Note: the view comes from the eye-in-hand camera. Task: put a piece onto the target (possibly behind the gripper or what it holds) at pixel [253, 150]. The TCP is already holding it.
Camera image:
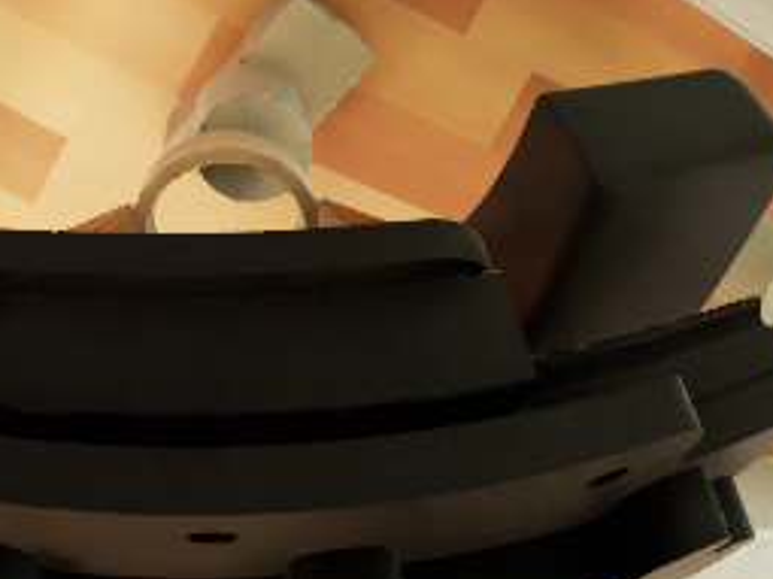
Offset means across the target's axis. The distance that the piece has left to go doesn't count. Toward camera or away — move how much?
10 mm toward the camera.

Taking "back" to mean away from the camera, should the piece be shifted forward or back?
forward

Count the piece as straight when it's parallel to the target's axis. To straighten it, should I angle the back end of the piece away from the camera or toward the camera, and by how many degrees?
Away from the camera, 6.6 degrees

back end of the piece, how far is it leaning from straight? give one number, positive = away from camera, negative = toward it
-6.6°

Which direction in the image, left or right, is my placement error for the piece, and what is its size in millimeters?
Left, 8 mm
